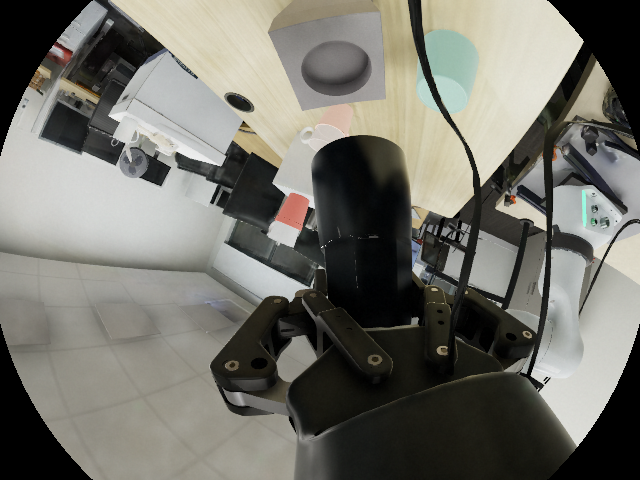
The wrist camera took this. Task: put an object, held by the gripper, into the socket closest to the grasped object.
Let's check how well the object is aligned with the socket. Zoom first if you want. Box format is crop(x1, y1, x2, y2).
crop(150, 0, 540, 390)
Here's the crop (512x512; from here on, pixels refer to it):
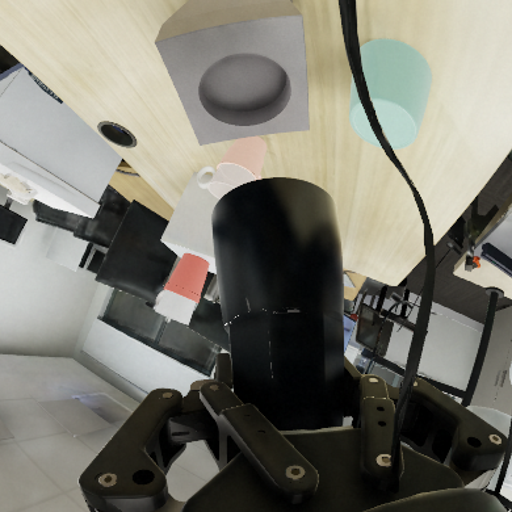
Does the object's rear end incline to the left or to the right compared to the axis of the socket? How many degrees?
0.7 deg left
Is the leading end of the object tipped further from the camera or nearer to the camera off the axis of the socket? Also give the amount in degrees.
0.3 deg further
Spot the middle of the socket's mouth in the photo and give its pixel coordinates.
(245, 92)
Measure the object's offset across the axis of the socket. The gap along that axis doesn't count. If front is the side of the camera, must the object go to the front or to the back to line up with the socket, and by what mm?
To the front, 10.8 mm.
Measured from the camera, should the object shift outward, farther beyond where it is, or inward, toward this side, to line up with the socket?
Inward
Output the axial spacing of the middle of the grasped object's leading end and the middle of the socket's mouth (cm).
13.12
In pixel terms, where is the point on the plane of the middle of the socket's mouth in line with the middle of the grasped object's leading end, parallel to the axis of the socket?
(256, 100)
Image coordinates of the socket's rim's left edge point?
(199, 99)
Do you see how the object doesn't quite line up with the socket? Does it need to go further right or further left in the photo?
It needs to go further left.
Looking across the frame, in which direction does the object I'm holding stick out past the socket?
To the right.
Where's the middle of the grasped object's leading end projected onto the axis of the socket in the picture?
(260, 209)
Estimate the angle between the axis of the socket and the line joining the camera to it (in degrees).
31.4
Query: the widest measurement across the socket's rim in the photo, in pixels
93
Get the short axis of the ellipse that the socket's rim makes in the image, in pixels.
72
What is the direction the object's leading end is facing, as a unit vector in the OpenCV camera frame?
[-0.01, -0.96, 0.28]
